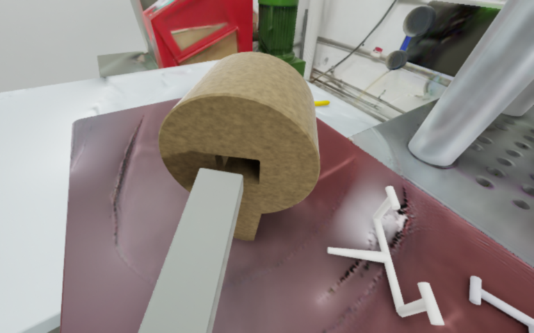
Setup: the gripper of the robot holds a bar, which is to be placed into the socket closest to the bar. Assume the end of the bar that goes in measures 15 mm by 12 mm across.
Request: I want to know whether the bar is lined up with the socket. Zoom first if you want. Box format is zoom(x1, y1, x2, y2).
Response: zoom(110, 63, 380, 333)
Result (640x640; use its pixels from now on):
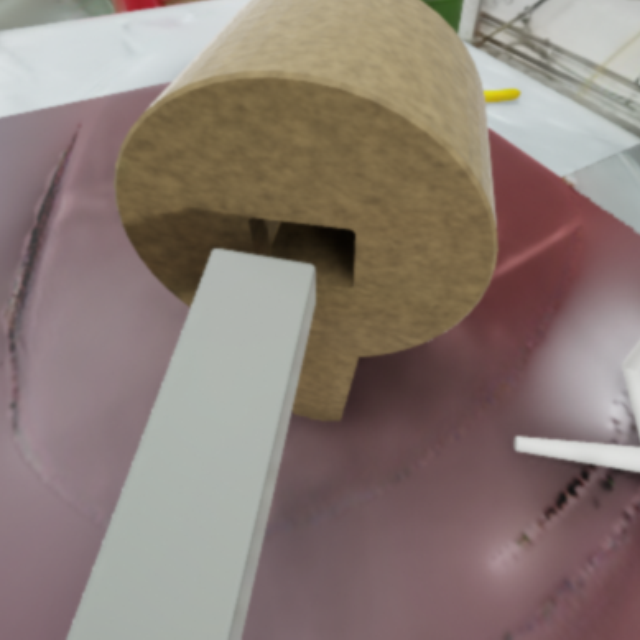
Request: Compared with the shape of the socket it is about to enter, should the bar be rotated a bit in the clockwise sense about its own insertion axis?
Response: No
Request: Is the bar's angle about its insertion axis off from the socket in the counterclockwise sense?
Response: No.
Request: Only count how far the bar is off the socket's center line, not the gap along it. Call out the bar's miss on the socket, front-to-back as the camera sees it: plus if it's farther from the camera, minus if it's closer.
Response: -2 mm
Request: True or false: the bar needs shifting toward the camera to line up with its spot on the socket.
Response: False
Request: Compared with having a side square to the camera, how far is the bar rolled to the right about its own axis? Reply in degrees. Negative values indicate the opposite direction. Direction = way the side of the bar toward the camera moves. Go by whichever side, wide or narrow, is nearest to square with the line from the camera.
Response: -12
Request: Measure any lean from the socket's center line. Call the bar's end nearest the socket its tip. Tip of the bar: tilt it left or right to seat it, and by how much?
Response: Right by 3°
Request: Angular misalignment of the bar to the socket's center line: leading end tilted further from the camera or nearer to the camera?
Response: nearer
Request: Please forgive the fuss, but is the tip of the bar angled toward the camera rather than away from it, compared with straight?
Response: Yes
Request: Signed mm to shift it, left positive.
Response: -4 mm
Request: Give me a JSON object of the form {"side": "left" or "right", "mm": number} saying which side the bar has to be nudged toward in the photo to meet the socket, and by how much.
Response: {"side": "right", "mm": 4}
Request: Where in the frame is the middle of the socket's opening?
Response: (303, 254)
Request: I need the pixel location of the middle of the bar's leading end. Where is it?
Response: (268, 274)
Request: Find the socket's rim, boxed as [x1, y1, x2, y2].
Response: [247, 217, 355, 288]
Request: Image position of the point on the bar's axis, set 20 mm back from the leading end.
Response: (229, 408)
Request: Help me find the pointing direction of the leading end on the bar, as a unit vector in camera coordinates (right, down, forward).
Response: [0.14, -0.84, 0.53]
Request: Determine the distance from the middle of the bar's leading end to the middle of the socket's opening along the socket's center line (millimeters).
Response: 8
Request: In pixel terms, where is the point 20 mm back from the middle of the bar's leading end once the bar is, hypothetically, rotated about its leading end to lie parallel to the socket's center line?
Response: (222, 395)
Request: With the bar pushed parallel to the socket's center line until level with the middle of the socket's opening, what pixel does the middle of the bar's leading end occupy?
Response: (281, 238)
